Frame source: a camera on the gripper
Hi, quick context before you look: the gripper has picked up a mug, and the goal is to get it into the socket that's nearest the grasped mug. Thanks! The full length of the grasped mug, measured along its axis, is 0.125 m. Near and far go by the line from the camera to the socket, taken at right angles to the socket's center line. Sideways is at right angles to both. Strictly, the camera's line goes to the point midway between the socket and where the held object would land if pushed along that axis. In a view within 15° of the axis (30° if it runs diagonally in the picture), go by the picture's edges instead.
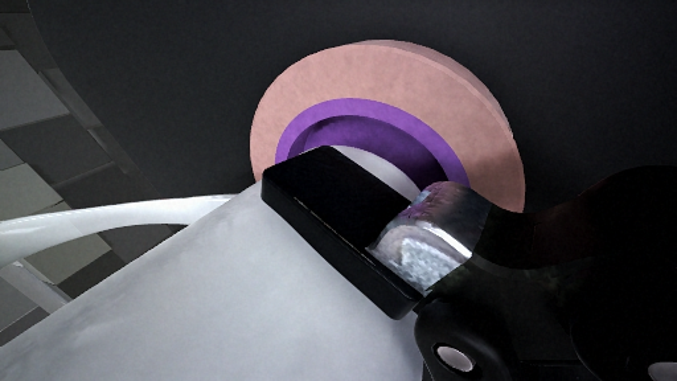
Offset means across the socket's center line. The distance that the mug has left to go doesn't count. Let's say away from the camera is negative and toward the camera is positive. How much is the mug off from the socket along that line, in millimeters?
-8.8 mm

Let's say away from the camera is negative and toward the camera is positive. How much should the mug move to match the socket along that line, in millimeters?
+8.8 mm

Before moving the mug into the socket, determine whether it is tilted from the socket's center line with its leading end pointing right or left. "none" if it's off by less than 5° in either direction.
none

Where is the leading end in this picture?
[351, 215]

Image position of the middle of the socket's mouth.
[358, 199]

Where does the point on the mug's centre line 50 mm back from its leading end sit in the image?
[288, 315]

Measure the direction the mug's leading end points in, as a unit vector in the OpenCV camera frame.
[0.42, -0.53, 0.73]

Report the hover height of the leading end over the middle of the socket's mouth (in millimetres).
1.7 mm

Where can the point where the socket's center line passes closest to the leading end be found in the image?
[357, 202]

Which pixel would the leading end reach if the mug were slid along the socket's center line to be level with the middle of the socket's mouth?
[352, 213]

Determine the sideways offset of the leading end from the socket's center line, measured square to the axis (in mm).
8.8 mm
